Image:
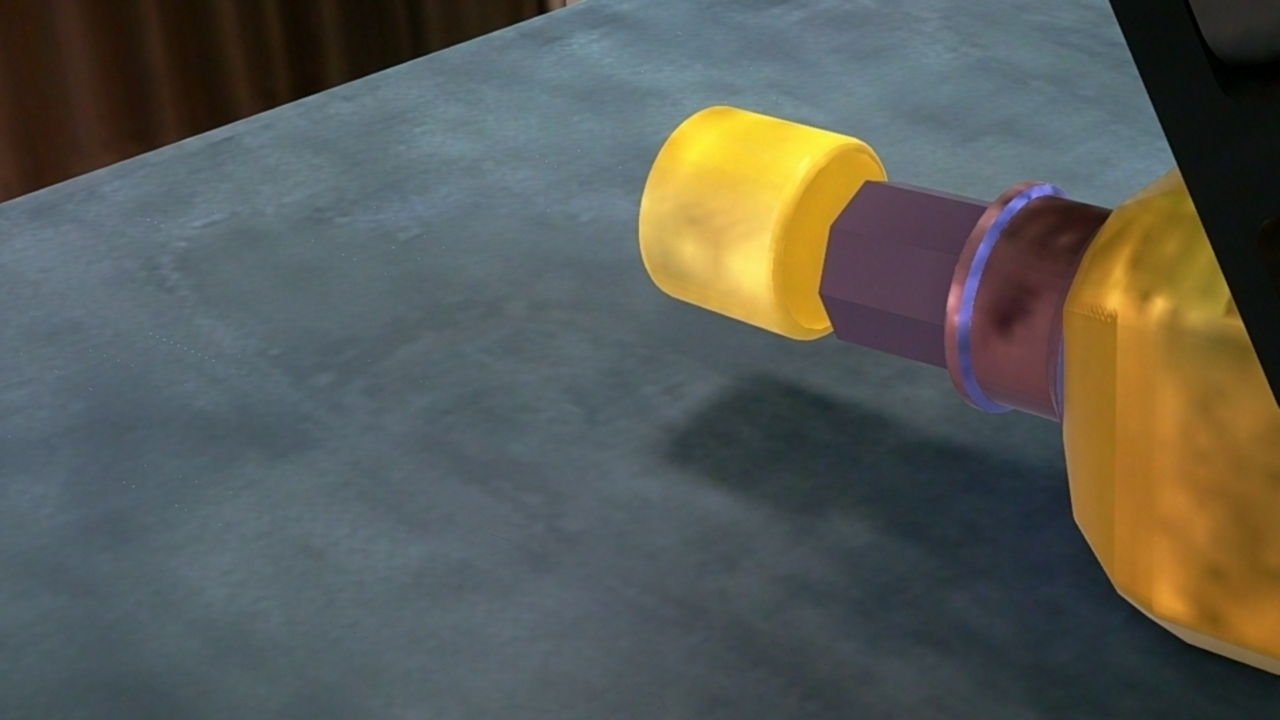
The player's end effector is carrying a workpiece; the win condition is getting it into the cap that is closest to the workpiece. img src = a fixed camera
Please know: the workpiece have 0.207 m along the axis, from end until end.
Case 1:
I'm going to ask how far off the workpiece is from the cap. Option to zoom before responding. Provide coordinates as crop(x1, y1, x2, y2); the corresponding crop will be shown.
crop(700, 0, 1280, 580)
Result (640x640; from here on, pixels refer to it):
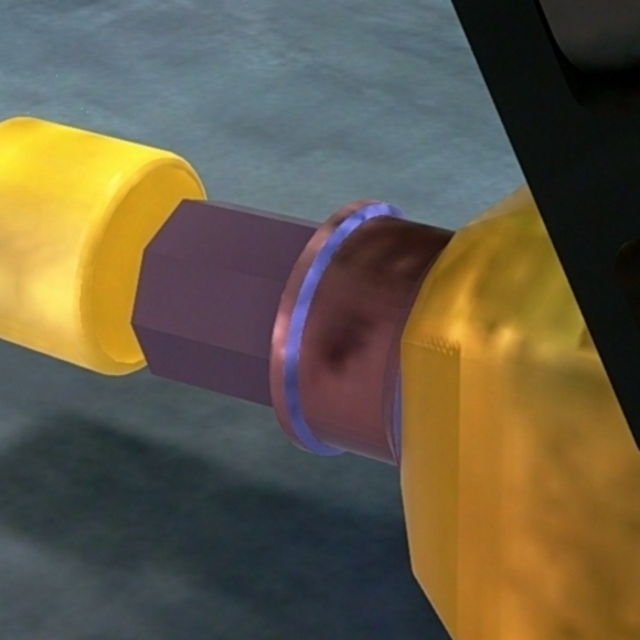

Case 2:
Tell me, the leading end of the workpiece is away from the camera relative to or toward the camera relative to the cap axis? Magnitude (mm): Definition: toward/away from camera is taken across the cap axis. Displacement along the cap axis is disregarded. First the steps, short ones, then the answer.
Leading end at (186, 286), cap at (149, 266)
Gap along the axis ≈ 4.5 mm
Pushed straight in, it lands at (157, 278)
Its miss has a component of 11.2 px away from the camera
Scale that way ≈ 4.09 px/mm
Offset = 11.2 / 4.09 = 2.7 mm
Answer: away, 2.7 mm

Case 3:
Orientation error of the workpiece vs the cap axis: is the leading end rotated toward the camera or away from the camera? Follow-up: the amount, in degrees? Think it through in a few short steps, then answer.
Leading end at (186, 286)
50 mm back along its center line: (538, 380)
If it were straight, that would be at (541, 393)
The difference has a component of 5.8 px toward the camera
At about 3.41 px/mm, that's 5.8 / 3.41 = 1.7 mm
Its back end leans asin(1.7 / 50) = 2° that way, so its leading end points away from the camera
Answer: away, 2°
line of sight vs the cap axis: 58°
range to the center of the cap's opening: 32.9 cm
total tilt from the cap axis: 3°
